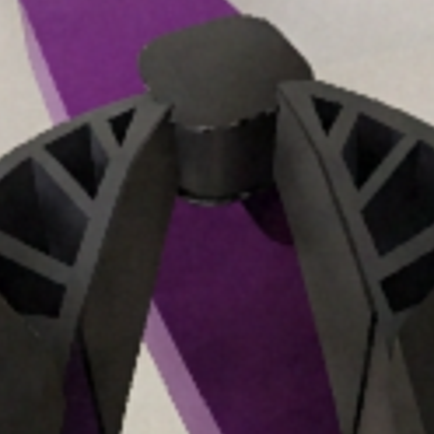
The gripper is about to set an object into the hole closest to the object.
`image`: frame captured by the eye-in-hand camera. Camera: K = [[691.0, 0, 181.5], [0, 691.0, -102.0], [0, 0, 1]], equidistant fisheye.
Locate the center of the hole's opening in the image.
(305, 196)
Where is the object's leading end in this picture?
(227, 149)
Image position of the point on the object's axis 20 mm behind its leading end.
(223, 70)
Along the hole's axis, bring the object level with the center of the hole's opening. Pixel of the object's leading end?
(231, 244)
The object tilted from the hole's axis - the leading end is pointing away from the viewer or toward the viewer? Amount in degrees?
Away, 9°
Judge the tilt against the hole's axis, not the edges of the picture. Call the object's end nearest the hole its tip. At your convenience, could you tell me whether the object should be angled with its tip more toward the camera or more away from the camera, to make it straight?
Toward
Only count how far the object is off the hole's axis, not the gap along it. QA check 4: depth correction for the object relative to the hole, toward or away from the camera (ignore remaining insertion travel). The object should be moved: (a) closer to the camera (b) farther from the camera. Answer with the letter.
b
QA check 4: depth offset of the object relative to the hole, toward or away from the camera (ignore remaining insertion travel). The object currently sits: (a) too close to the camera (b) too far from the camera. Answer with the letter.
a
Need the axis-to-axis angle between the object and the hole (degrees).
9°
